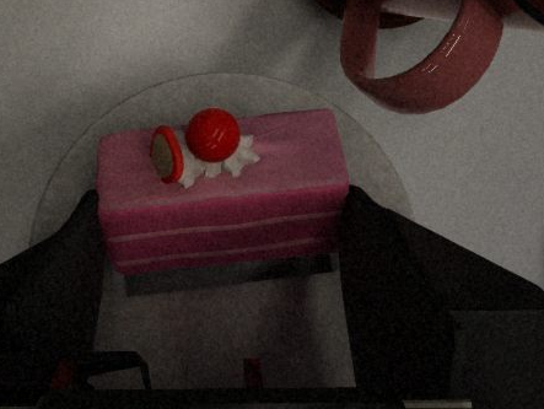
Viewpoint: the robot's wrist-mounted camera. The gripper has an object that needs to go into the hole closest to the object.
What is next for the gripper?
Tilt the object's tail end 3° right and 11° to the near side, pivoting on its leading end. Move the object 2.4 mm to the near side. Then slide it straight in.
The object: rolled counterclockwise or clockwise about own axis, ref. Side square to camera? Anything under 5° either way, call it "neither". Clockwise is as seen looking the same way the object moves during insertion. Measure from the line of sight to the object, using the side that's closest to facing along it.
neither
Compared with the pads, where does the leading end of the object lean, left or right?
Right
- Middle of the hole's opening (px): (224, 235)
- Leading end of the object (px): (224, 223)
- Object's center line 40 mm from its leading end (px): (212, 145)
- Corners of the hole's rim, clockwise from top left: (108, 204), (326, 174), (348, 269), (113, 305)
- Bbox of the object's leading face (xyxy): [112, 173, 345, 282]
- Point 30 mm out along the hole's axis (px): (222, 200)
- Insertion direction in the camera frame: [-0.01, 0.50, 0.87]
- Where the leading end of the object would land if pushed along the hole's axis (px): (224, 227)
